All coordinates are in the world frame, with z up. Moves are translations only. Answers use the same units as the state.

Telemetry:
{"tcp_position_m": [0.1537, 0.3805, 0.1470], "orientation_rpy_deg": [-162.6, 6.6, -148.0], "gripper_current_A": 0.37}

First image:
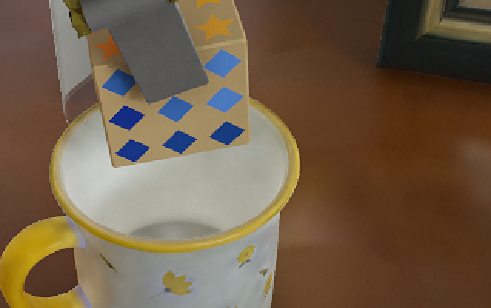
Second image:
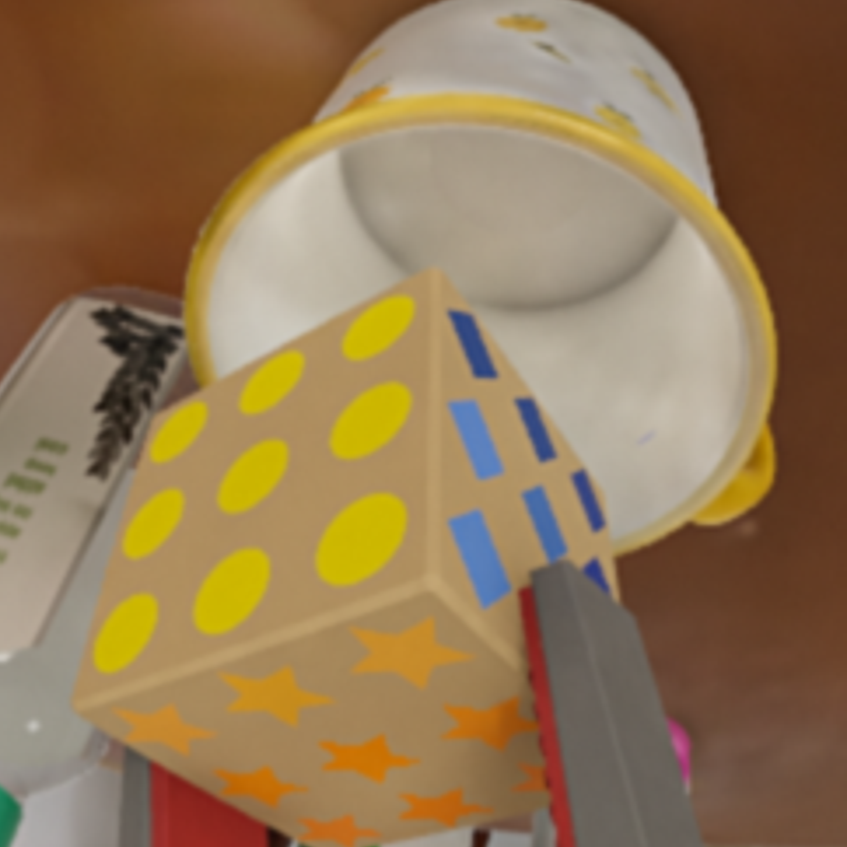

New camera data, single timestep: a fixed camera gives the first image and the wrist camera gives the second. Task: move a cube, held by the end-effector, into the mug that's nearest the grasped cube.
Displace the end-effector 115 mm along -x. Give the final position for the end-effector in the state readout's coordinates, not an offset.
[0.0387, 0.3805, 0.1470]
